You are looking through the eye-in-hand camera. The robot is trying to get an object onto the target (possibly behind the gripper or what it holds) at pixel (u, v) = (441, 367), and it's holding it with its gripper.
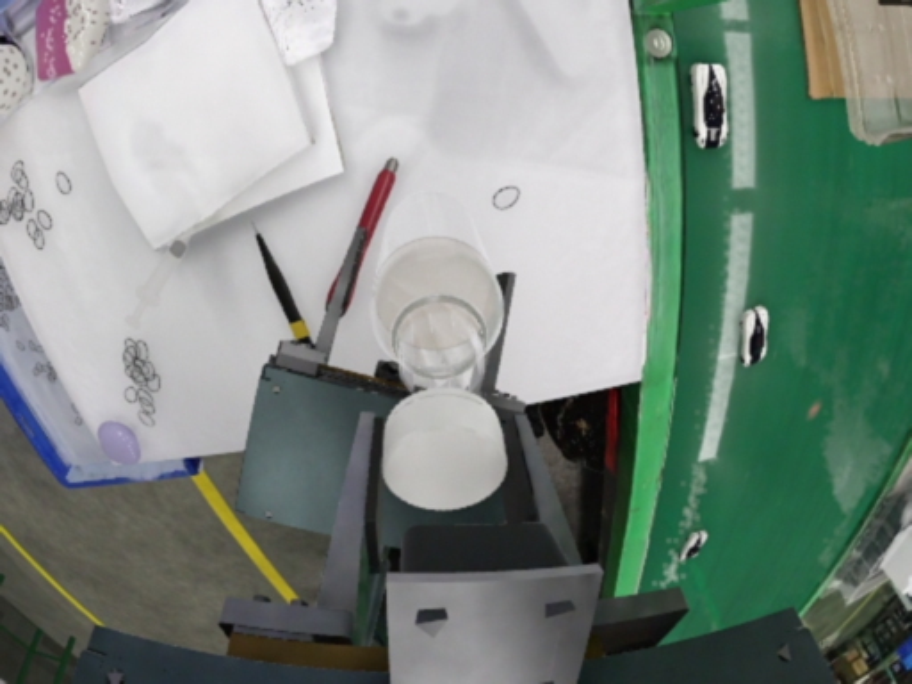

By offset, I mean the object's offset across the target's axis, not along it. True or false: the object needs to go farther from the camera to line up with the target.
False
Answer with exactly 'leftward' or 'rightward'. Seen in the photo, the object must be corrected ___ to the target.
rightward
